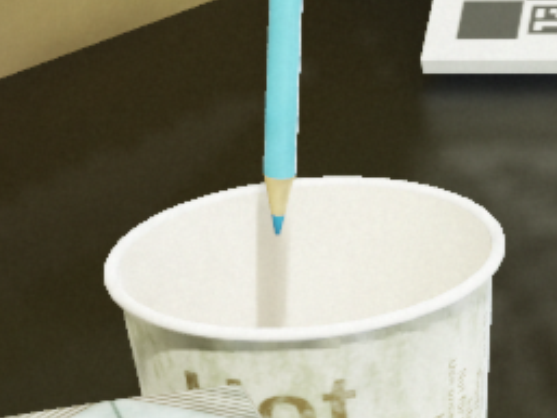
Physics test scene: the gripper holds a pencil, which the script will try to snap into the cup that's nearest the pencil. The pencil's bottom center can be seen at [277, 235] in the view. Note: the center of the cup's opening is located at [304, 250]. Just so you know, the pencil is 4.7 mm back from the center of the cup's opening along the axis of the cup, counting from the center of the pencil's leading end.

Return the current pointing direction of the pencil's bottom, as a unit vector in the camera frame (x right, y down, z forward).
[-0.04, 0.94, 0.35]

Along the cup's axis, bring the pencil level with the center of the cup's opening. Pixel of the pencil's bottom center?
[279, 254]

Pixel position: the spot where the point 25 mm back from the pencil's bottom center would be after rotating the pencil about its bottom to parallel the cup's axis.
[267, 130]

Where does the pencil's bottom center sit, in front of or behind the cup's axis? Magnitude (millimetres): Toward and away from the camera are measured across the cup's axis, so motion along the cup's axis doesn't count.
in front, 1 mm

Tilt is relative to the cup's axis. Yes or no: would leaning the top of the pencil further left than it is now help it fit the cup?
yes

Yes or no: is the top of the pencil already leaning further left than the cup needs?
no

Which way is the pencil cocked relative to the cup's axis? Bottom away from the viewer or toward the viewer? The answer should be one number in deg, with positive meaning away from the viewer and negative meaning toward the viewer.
-1
